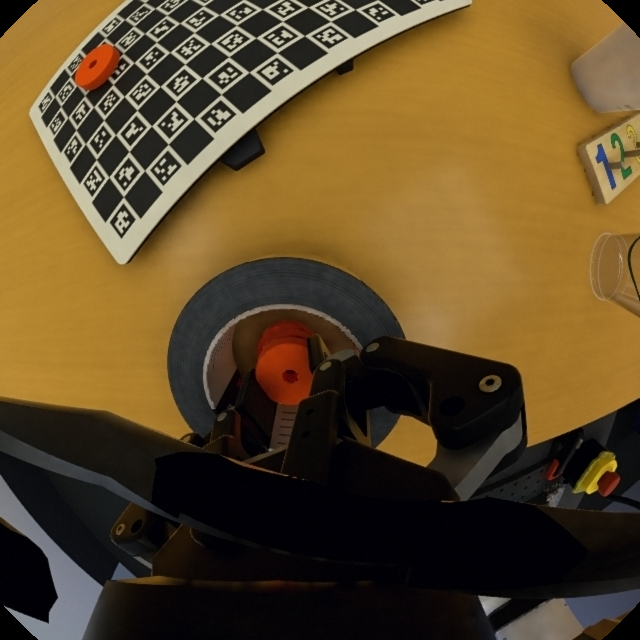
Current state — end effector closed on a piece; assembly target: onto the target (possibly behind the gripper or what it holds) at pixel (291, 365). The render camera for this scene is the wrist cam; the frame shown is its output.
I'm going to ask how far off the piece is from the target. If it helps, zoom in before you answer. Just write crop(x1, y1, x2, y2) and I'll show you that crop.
crop(250, 310, 360, 420)
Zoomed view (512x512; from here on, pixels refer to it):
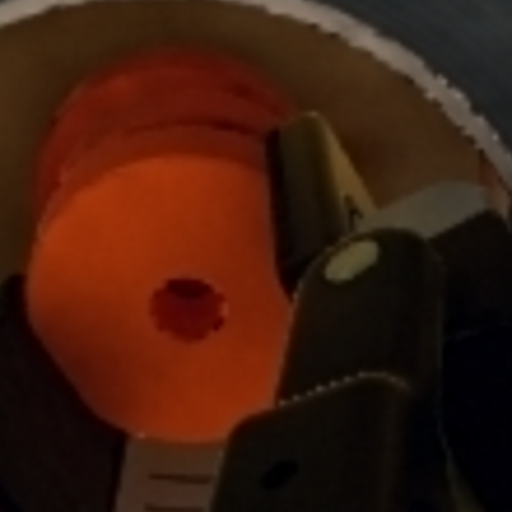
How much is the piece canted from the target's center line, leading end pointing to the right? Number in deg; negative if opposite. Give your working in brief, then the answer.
Leading end at [189, 268]
10 mm back along its center line: [188, 309]
If it were straight, that would be at [183, 306]
The difference has a component of 5.2 px to the right
At about 9.18 px/mm, that's 5.2 / 9.18 = 0.6 mm
Its tail end leans asin(0.6 / 10) = 3° that way, so its leading end points to the left
So: -3
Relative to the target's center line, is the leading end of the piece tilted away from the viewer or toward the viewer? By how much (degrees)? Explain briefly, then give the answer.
Leading end at [189, 268]
10 mm back along its center line: [188, 309]
If it were straight, that would be at [183, 306]
The difference has a component of 1.9 px away from the viewer
At about 8.14 px/mm, that's 1.9 / 8.14 = 0.2 mm
Its tail end leans asin(0.2 / 10) = 1° that way, so its leading end points toward the viewer
So: 1° toward
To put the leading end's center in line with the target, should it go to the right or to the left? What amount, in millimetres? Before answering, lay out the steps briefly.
Leading end at [189, 268], target at [190, 259]
Gap along the axis ≈ 2.6 mm
Pushed straight on, it lands at [190, 259]
Its miss has a component of 0.4 px to the left
Scale that way ≈ 8.52 px/mm
Offset = 0.4 / 8.52 = 0.0 mm
So: 0.0 mm
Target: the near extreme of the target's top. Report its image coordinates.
[213, 115]
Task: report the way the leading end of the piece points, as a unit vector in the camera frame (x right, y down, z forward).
[-0.08, -0.30, 0.95]
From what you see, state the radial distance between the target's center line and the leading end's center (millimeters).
0.1
